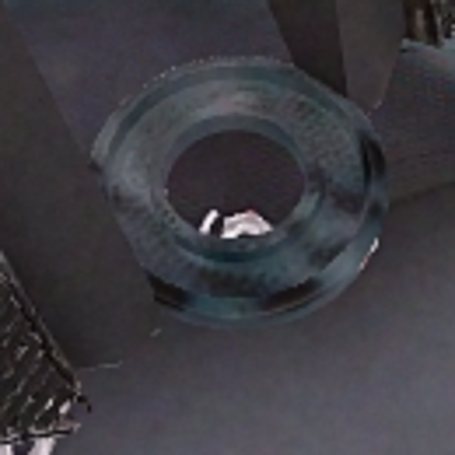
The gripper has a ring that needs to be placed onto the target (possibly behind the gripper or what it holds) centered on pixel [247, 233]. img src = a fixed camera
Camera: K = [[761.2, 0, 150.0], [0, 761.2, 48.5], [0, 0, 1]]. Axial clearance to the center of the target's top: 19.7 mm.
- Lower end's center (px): (234, 187)
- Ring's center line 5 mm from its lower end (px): (233, 171)
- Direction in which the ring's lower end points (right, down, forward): [0.14, 0.65, 0.75]
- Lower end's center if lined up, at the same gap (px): (250, 180)
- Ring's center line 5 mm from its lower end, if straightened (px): (235, 172)
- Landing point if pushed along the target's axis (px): (233, 241)

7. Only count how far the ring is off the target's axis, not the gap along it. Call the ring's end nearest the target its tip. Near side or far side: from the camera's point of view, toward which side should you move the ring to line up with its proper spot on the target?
Far side

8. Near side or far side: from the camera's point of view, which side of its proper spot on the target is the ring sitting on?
Near side

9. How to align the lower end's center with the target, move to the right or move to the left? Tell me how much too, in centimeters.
0.3 cm right

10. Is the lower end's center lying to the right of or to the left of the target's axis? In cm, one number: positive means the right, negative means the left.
-0.3

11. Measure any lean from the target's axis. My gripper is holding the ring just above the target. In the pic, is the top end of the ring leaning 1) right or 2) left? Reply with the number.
2

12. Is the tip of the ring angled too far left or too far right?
Too far right
